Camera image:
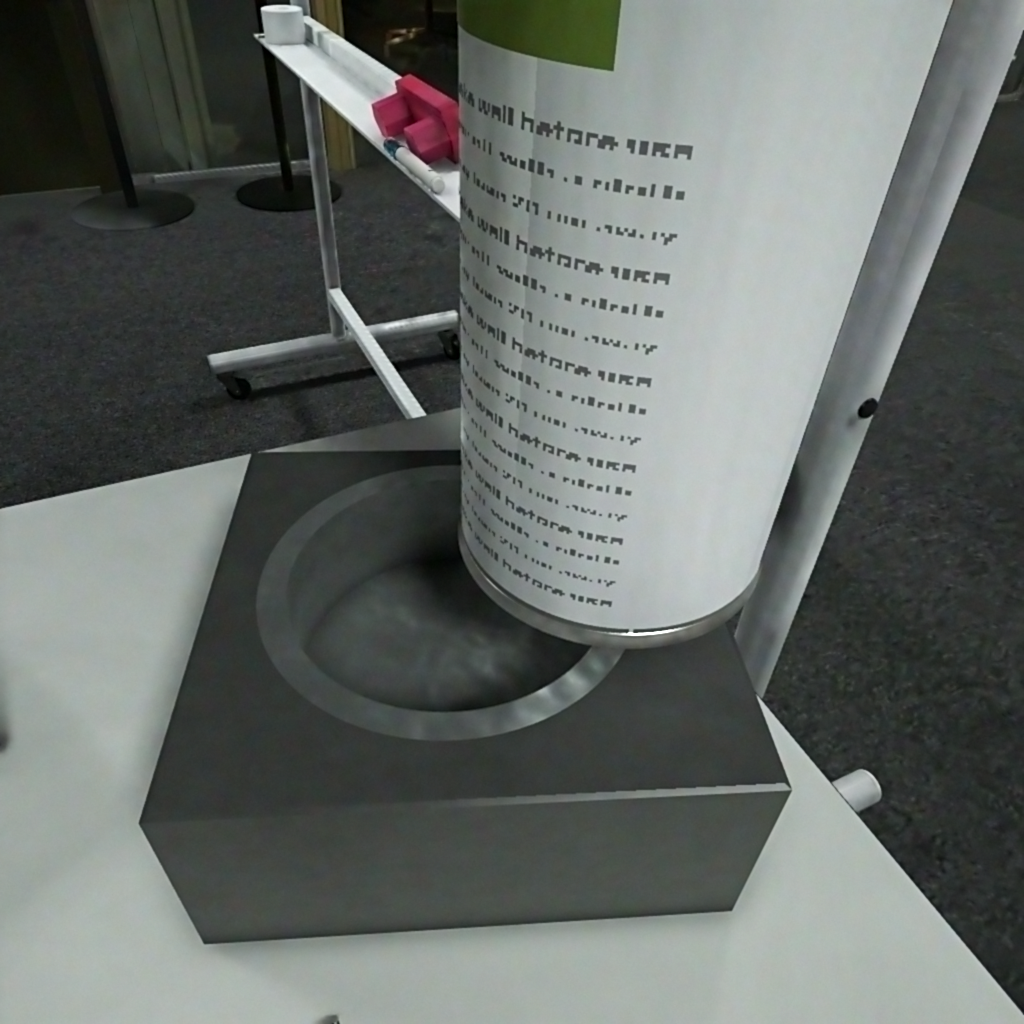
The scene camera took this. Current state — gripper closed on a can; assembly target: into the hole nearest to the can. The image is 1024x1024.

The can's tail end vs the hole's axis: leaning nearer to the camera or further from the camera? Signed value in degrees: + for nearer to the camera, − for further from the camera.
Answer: +1
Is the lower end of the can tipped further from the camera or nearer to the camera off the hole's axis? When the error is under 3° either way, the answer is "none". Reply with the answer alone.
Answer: none
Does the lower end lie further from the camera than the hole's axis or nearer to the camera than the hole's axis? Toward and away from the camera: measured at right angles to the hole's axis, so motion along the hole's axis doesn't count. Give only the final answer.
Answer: further
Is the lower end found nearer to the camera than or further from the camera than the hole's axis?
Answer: further
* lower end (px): [608, 530]
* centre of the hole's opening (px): [450, 577]
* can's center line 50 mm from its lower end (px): [641, 321]
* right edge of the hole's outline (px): [609, 589]
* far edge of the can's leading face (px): [604, 442]
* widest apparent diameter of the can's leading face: 304 px
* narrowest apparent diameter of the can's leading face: 202 px
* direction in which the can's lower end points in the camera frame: [-0.04, 0.75, 0.66]
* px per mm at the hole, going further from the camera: 3.3
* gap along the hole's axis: 9 mm
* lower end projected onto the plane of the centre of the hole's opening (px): [603, 561]
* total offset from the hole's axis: 35 mm
